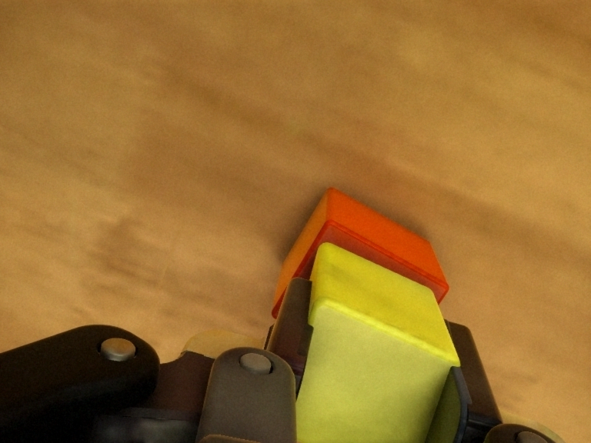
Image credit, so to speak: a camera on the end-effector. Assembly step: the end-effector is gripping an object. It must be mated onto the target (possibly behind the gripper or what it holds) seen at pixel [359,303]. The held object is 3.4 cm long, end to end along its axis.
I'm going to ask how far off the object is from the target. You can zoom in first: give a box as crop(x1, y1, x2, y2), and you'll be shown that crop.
crop(190, 133, 500, 443)
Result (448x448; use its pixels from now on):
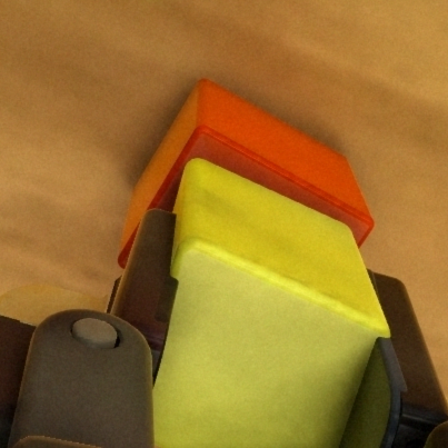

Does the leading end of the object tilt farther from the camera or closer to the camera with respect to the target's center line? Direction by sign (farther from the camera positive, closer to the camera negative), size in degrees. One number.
1

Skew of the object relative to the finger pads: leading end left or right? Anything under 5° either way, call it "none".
none

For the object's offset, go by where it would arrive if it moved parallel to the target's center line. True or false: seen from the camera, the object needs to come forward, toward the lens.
True
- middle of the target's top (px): (244,245)
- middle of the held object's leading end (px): (246,271)
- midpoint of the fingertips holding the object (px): (253,304)
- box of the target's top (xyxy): [112, 122, 380, 359]
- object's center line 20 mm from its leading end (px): (250,331)
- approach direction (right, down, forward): [0.06, -0.29, 0.96]
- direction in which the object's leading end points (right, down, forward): [0.07, -0.27, 0.96]
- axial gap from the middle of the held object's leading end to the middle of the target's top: 1.6 mm
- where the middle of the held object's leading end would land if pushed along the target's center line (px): (246,266)
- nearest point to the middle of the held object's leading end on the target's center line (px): (244,250)
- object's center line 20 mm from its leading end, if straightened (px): (252,334)
